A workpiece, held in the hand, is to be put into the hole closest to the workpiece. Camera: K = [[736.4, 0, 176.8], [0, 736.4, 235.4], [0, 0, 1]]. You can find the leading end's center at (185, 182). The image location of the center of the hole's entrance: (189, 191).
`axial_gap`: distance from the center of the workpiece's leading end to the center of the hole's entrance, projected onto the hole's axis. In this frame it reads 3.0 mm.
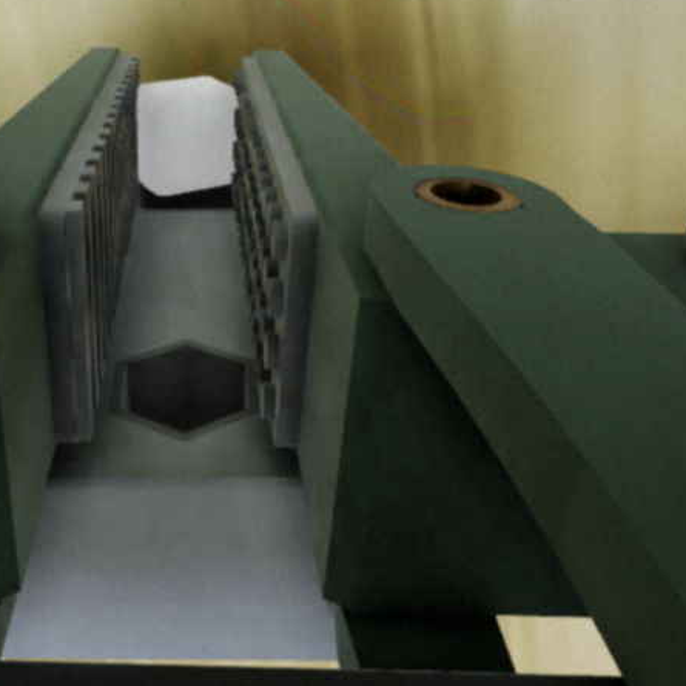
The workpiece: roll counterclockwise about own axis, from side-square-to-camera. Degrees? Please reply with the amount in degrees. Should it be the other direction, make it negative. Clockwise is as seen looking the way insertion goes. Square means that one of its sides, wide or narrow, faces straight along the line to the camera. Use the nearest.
23
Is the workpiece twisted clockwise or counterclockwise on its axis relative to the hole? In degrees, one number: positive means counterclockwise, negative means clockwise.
24
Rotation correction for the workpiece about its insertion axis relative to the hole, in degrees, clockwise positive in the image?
+24
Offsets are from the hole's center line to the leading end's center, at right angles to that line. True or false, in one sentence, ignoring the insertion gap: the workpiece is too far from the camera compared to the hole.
False, it is not too far from the camera.
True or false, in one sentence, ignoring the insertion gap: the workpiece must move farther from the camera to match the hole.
True, it must move farther from the camera.
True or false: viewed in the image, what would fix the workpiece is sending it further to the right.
True
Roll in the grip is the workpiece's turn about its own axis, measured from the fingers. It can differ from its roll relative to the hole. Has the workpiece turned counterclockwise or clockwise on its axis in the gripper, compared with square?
counterclockwise
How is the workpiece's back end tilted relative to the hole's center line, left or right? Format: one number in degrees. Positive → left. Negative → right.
1
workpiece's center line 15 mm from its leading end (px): (182, 92)
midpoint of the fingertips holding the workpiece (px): (185, 126)
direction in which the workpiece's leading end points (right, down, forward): [0.04, 0.91, 0.42]
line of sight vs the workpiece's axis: 69°
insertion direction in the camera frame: [0.02, 0.91, 0.42]
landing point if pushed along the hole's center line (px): (186, 198)
